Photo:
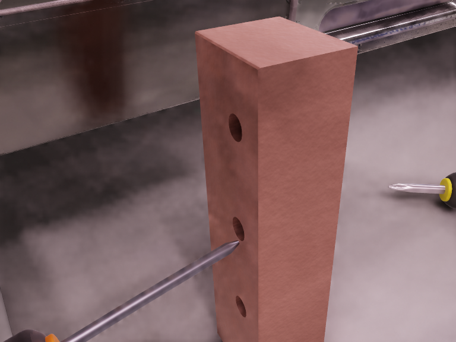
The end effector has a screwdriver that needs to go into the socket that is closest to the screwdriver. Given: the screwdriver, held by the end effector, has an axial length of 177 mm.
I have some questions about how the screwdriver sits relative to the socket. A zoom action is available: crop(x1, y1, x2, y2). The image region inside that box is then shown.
crop(170, 200, 270, 300)
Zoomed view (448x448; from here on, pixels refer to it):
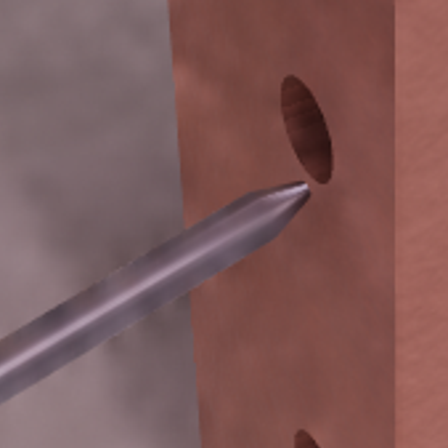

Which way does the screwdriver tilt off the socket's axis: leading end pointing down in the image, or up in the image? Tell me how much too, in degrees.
10° up

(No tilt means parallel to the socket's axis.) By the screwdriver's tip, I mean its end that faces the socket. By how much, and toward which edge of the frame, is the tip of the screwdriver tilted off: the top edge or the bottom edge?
10° toward the top edge

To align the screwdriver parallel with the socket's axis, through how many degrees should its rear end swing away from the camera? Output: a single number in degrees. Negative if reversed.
-5

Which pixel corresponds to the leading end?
[306, 188]

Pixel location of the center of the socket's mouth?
[306, 129]

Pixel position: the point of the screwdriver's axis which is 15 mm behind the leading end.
[152, 282]

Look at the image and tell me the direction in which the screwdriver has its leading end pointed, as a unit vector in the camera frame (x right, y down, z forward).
[0.83, -0.46, 0.31]

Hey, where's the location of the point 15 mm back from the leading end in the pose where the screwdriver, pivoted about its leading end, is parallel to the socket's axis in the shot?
[142, 250]

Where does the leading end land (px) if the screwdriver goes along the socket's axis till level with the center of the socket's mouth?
[330, 179]
